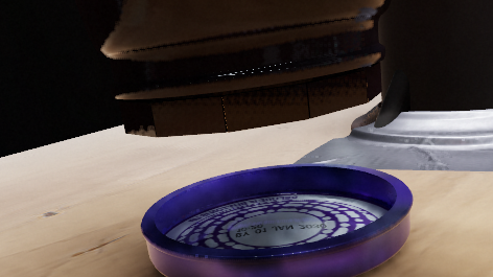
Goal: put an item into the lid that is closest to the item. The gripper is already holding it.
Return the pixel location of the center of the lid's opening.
(272,201)
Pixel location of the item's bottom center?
(250,111)
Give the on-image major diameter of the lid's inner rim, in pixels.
242 px
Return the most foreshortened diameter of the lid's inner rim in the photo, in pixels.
76 px
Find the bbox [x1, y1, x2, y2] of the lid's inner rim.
[154, 168, 396, 249]
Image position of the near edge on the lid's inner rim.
(279,247)
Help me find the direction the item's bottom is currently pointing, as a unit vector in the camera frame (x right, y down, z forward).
[0.14, 0.93, 0.34]
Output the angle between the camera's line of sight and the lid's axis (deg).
72°
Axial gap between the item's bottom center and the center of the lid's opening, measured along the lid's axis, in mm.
23 mm
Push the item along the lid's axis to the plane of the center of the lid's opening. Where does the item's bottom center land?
(262,202)
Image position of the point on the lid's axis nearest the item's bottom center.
(262,109)
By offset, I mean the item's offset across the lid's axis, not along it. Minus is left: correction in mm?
3 mm
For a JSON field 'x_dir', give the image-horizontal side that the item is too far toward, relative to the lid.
left
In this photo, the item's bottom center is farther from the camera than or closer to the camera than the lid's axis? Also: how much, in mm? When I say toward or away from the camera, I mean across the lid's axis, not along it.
0 mm
